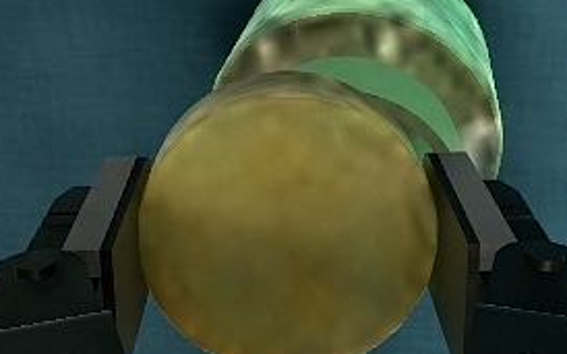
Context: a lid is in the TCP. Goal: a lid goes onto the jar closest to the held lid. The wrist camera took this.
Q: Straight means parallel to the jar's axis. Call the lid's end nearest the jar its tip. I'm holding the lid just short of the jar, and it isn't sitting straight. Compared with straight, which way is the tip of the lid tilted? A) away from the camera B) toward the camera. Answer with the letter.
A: A

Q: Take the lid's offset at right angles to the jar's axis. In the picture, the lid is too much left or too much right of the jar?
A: Too much left

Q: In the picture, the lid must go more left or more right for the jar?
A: More right

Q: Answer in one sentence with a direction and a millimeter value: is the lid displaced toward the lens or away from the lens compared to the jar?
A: It is displaced 1.5 mm toward the lens.

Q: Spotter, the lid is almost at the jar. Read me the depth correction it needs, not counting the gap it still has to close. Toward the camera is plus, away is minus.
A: -1.5 mm

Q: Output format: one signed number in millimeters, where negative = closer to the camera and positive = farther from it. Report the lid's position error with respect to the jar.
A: -1.5

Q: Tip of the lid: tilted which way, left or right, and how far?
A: 7° to the left
